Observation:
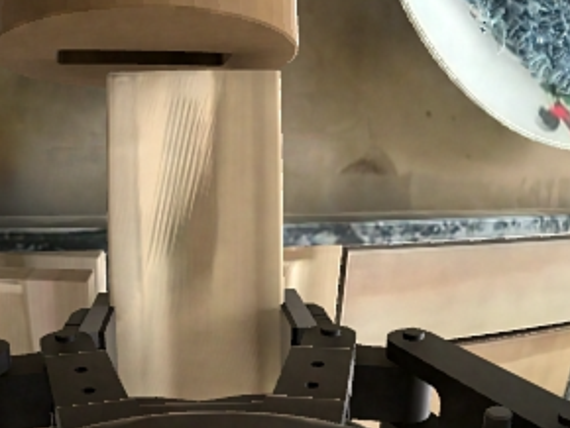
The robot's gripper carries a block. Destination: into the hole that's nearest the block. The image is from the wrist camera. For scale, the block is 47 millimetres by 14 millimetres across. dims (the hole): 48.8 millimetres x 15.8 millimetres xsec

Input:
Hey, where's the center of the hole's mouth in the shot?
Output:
(142, 57)
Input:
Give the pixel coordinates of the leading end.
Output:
(193, 74)
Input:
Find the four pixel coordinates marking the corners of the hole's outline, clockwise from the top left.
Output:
(53, 49), (233, 52), (222, 66), (57, 64)
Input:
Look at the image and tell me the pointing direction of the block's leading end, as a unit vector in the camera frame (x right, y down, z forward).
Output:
[-0.02, -1.00, -0.01]
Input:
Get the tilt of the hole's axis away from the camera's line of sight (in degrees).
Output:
75°
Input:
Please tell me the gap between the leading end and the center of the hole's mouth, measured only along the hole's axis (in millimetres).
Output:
5.1 mm
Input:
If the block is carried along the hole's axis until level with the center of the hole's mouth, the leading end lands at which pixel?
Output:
(193, 57)
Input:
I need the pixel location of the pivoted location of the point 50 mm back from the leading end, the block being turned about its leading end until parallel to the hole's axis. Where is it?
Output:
(195, 255)
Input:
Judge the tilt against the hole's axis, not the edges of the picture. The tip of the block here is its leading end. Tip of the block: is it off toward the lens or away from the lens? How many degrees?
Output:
Toward the lens, 2°
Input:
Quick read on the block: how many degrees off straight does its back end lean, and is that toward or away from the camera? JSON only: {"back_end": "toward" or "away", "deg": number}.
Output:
{"back_end": "away", "deg": 2}
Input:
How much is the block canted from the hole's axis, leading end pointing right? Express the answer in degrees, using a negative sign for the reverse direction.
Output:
0
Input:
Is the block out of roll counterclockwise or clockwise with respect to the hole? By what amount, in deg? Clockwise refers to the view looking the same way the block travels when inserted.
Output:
Counterclockwise, 10°
